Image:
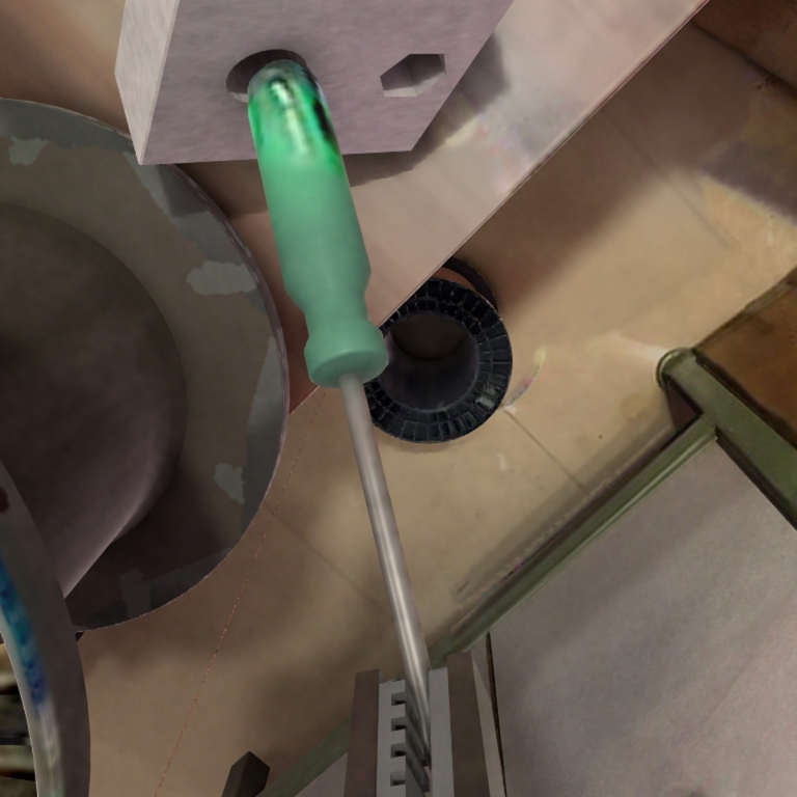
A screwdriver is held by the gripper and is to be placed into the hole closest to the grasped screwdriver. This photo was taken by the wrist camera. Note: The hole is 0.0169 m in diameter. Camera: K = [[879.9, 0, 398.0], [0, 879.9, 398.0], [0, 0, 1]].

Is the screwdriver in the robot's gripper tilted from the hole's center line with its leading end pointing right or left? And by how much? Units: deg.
3 degrees right

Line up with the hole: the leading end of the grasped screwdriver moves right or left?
Left

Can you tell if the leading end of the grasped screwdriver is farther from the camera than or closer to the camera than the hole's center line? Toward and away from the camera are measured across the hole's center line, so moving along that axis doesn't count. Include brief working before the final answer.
Leading end at (281, 79), hole at (266, 77)
Gap along the axis ≈ 3.3 mm
Pushed straight in, it lands at (276, 65)
Its miss has a component of 8.7 px closer to the camera
Scale that way ≈ 3.04 px/mm
Offset = 8.7 / 3.04 = 2.9 mm
=> Closer

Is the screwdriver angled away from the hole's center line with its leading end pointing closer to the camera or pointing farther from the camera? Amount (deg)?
9 degrees farther

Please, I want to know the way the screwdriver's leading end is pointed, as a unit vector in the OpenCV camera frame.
[-0.23, -0.90, 0.38]
